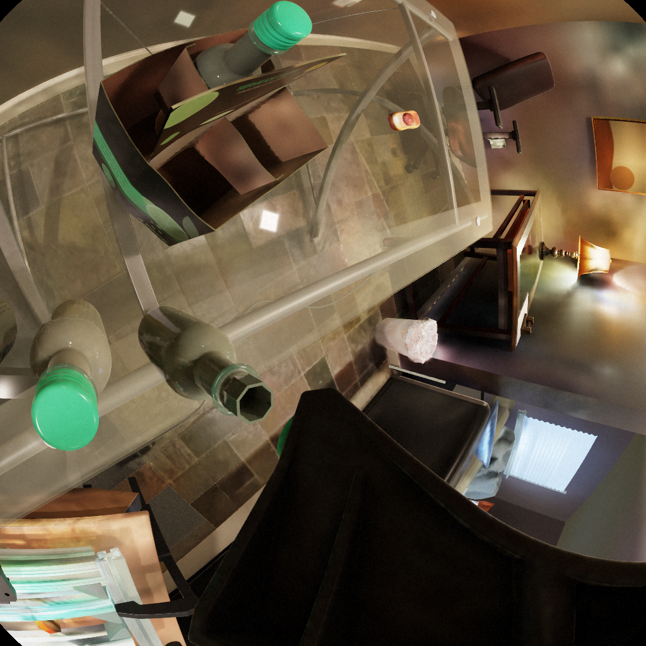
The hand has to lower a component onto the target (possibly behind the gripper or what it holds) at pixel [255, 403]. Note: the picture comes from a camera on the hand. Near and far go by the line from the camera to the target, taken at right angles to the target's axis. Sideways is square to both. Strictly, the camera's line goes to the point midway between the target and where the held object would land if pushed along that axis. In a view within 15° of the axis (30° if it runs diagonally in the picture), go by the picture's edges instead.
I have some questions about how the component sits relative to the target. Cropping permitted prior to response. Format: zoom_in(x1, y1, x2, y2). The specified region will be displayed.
zoom_in(190, 350, 350, 510)
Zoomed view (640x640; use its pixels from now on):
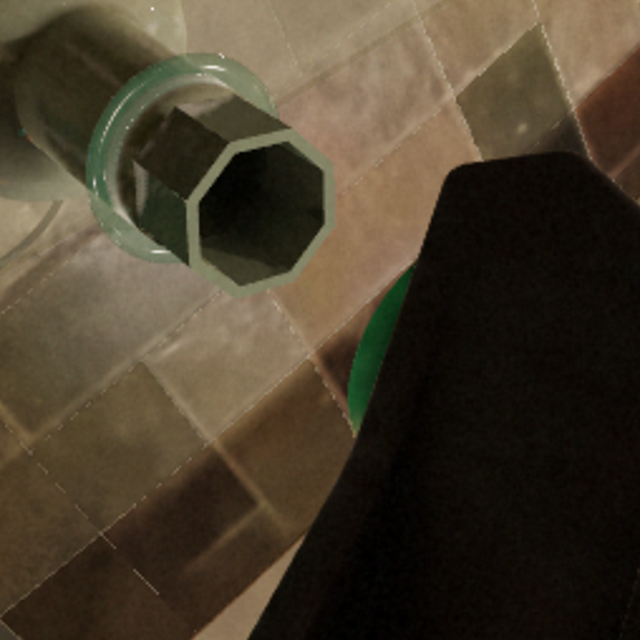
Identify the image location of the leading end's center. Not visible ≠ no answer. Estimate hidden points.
x=461, y=350
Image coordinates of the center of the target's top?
x=263, y=214
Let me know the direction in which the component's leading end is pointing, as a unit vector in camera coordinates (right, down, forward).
[-0.69, -0.19, 0.70]
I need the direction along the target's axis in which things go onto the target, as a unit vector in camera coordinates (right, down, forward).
[-0.69, -0.16, 0.71]
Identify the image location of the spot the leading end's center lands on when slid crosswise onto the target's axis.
x=463, y=348
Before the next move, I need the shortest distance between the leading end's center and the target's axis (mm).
0.3 mm
